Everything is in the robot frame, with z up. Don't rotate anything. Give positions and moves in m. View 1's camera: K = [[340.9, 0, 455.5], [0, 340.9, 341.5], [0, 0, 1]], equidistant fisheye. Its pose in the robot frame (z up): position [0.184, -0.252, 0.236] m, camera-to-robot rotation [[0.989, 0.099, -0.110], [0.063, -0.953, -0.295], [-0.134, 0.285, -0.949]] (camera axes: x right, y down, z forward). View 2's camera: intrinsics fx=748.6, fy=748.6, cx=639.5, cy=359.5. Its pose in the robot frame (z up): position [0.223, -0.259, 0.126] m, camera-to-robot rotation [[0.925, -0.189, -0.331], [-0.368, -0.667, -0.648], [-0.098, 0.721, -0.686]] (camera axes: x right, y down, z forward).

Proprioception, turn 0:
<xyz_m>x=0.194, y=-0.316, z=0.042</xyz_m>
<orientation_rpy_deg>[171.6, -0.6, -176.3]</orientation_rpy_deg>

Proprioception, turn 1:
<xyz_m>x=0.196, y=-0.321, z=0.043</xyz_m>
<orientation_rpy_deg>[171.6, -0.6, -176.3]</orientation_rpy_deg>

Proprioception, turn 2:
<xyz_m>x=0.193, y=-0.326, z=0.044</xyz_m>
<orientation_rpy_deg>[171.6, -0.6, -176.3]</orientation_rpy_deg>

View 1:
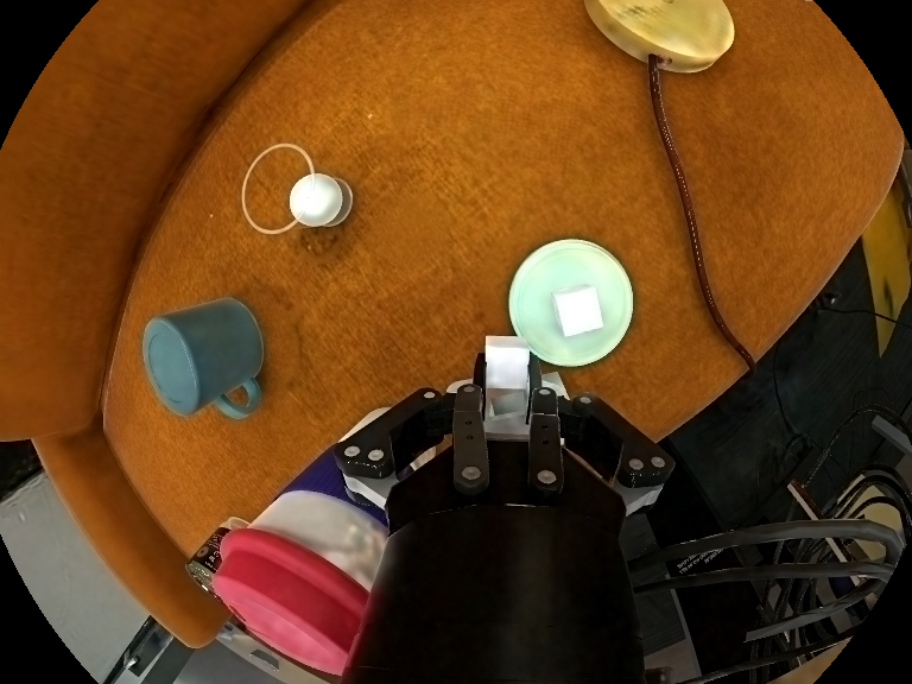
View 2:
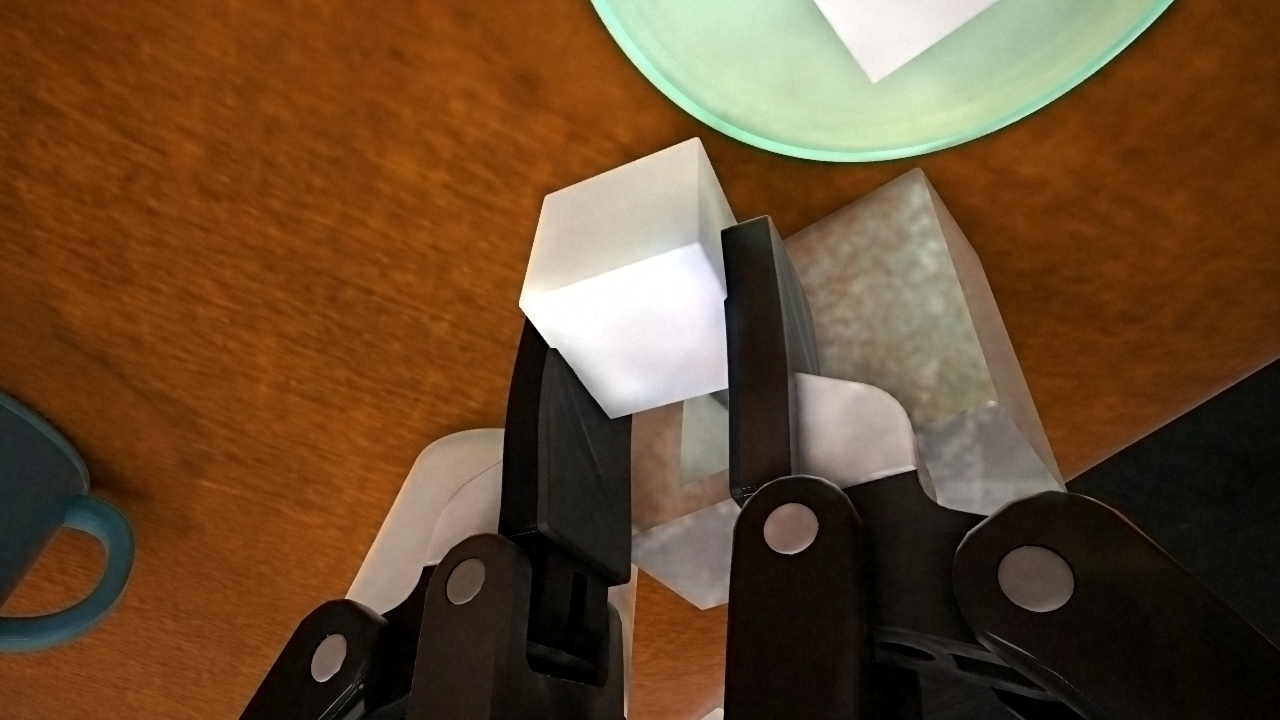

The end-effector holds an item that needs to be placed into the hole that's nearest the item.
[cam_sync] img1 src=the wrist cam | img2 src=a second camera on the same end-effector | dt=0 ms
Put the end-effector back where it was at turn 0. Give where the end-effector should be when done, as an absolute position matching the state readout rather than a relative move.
x=0.194, y=-0.316, z=0.042
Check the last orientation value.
[171.6, -0.6, -176.3]
